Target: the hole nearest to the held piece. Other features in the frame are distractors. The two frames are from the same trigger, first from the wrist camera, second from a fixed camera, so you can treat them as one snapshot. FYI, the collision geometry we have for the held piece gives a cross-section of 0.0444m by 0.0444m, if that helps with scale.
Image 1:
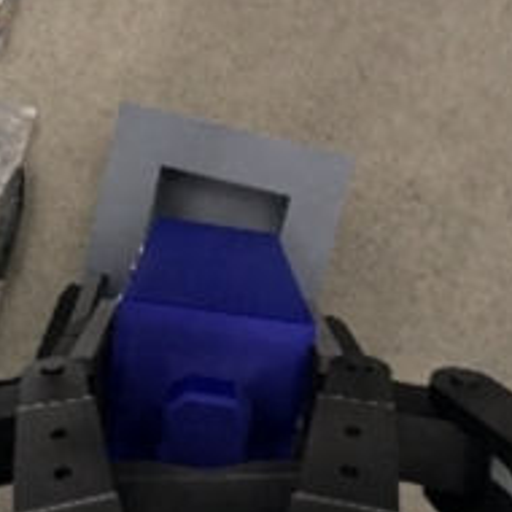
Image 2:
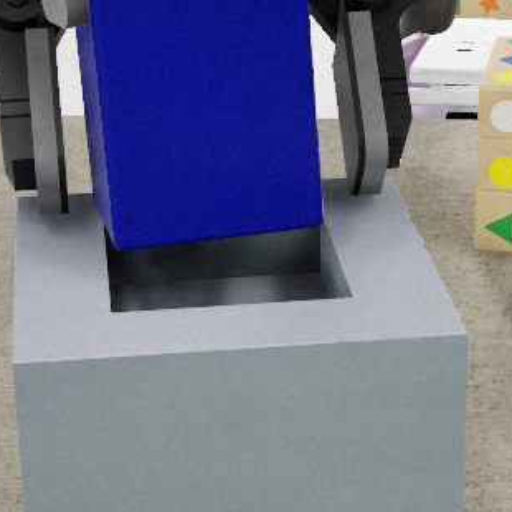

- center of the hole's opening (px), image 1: (210, 244)
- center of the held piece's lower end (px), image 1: (208, 282)
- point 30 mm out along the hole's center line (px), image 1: (208, 258)
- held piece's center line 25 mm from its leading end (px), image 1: (207, 309)
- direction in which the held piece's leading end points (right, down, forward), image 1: [0.02, -0.21, 0.98]
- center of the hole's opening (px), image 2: (222, 258)
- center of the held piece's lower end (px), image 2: (204, 215)
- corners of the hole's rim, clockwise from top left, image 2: (102, 223), (321, 209), (354, 298), (110, 314)
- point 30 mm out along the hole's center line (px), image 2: (217, 125)
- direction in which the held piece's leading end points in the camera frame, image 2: [0.08, 0.95, 0.30]
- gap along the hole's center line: 5.1 mm
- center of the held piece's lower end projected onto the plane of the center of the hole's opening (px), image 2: (205, 236)
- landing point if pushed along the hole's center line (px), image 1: (208, 279)
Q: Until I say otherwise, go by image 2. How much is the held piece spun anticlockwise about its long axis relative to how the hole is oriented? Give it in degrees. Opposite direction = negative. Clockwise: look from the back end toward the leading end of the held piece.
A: 5
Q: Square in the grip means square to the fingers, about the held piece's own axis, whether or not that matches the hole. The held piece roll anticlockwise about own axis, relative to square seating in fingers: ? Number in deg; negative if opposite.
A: -9
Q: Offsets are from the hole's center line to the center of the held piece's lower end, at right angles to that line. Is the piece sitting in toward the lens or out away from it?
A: out
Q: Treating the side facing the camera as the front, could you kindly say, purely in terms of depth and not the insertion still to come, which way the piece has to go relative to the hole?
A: Toward the front
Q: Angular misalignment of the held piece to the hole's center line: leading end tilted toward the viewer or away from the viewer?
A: toward
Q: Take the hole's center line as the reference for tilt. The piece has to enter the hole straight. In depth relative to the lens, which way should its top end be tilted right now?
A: Toward the lens
